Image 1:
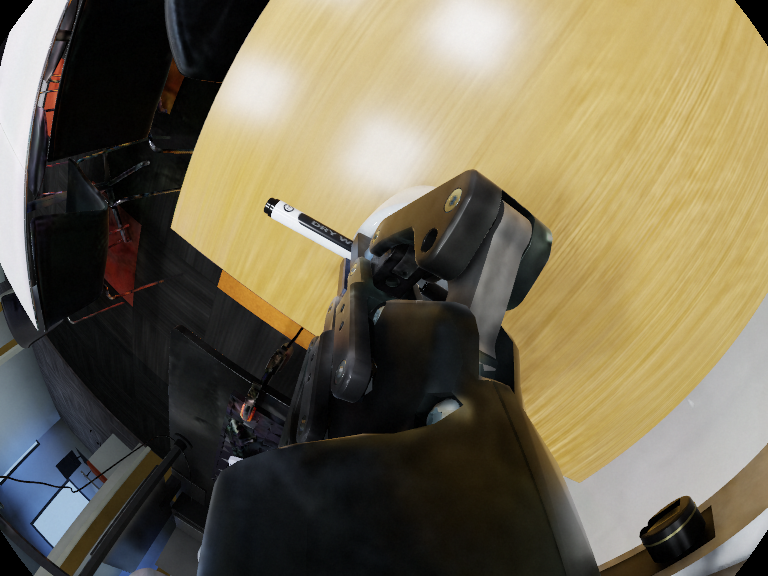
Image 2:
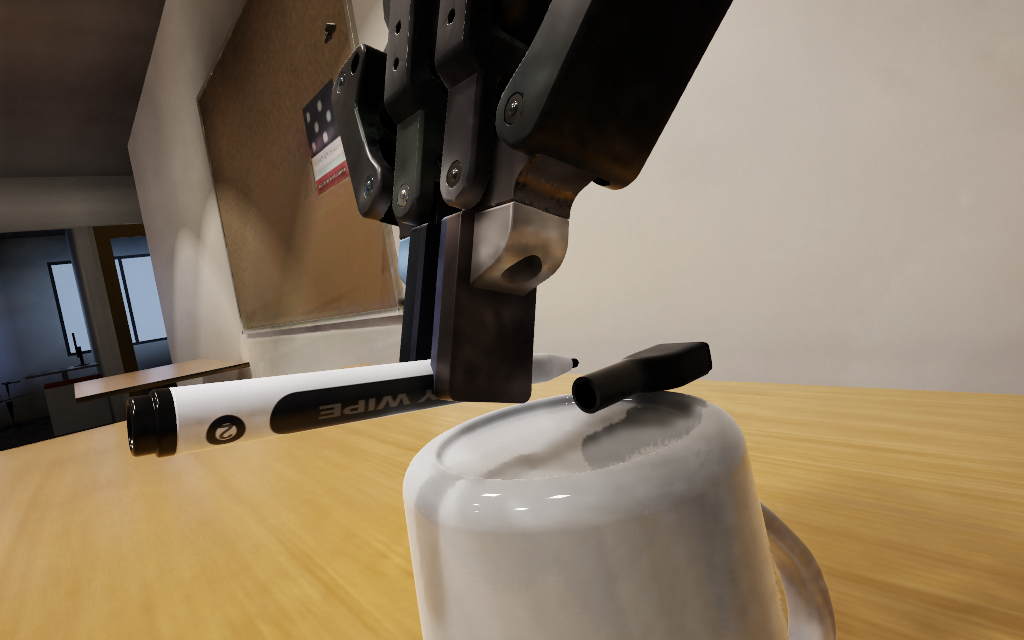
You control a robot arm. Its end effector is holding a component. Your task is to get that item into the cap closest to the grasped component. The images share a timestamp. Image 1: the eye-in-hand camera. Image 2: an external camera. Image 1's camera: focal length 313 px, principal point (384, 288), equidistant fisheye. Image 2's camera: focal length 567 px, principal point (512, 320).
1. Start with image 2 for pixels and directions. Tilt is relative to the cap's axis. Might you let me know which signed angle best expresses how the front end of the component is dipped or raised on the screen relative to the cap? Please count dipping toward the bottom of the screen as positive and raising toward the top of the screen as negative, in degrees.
+8°

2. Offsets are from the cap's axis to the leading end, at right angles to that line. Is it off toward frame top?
Yes

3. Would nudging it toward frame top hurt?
Yes

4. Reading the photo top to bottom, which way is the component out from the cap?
Toward the top
